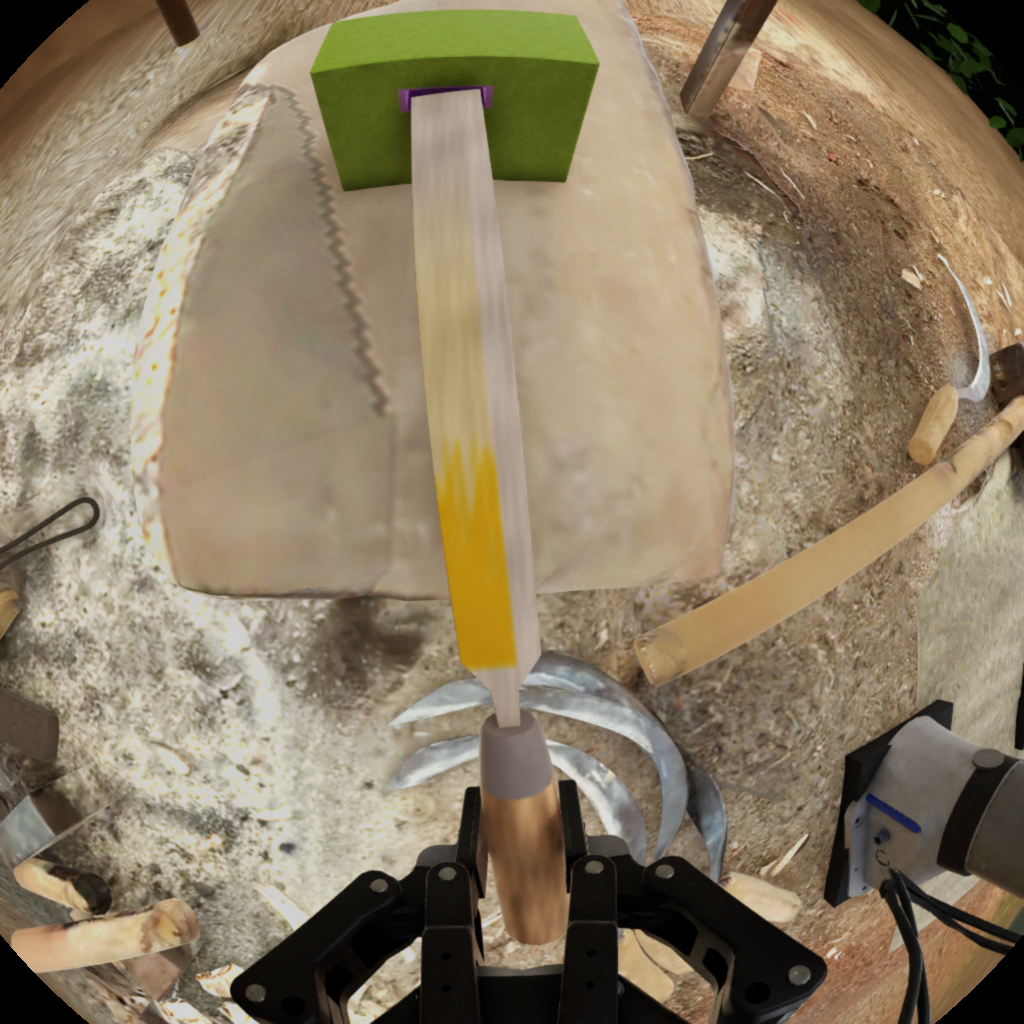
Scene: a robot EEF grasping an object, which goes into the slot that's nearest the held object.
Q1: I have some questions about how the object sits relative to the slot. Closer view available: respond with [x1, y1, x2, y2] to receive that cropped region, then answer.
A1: [280, 60, 570, 350]
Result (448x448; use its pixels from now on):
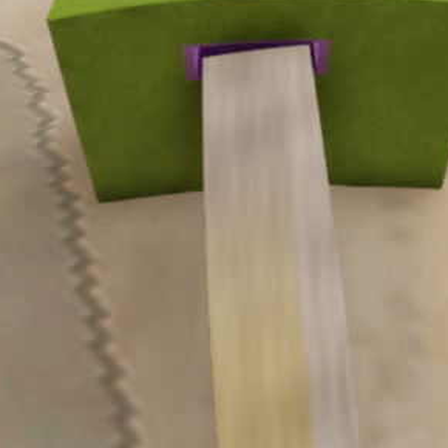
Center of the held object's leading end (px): (256, 56)
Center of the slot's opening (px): (256, 58)
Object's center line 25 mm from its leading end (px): (262, 144)
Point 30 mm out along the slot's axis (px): (256, 138)
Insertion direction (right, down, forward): [-0.08, -0.99, 0.10]
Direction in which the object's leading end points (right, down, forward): [-0.10, -0.99, -0.14]
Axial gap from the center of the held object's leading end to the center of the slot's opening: 5.5 mm
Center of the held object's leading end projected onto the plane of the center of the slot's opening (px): (256, 44)
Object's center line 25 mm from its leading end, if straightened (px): (256, 123)
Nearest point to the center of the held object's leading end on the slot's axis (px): (256, 71)
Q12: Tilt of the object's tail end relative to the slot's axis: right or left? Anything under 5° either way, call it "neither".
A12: neither
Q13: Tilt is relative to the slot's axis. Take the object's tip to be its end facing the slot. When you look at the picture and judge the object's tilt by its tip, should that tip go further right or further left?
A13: The tip should go further right.
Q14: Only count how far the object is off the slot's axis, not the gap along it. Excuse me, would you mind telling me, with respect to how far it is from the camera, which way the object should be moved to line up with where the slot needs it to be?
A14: Farther from the camera
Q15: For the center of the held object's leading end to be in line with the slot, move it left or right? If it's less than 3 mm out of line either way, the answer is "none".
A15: none
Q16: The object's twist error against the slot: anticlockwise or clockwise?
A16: The twist error is anticlockwise.
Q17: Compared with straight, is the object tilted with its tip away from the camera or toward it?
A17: It's tilted with its tip toward the camera.
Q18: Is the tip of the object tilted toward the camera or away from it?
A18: toward
